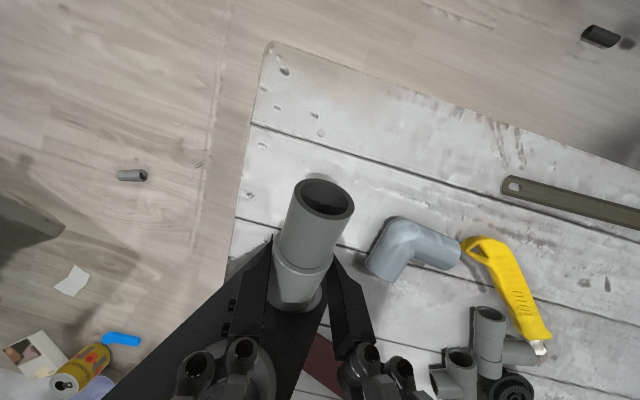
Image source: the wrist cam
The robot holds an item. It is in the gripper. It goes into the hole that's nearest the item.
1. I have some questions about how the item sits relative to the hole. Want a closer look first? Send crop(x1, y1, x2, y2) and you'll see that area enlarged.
crop(180, 120, 420, 360)
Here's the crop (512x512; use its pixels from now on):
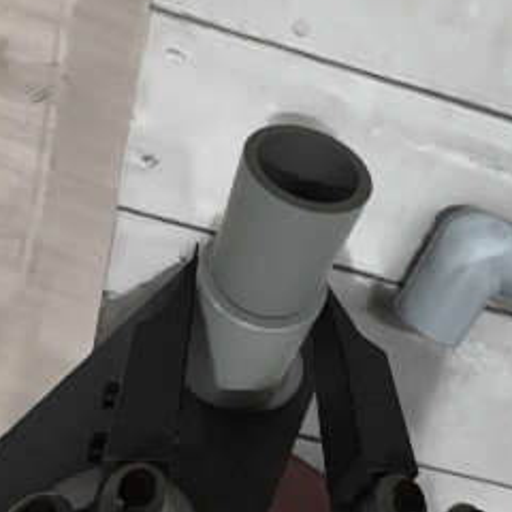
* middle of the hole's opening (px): (242, 353)
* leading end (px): (232, 352)
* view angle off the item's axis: 31°
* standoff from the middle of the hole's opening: 5.4 mm
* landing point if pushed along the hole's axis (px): (228, 363)
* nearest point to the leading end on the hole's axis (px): (246, 342)
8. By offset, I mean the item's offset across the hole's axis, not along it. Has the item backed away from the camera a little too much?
No
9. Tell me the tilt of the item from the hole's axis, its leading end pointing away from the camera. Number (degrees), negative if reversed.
12
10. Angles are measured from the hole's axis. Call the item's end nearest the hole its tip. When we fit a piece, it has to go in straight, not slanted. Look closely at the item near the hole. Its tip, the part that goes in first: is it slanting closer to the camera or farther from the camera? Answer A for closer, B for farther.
B
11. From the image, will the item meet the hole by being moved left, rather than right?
No
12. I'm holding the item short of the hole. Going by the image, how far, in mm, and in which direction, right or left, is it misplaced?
3.1 mm, left
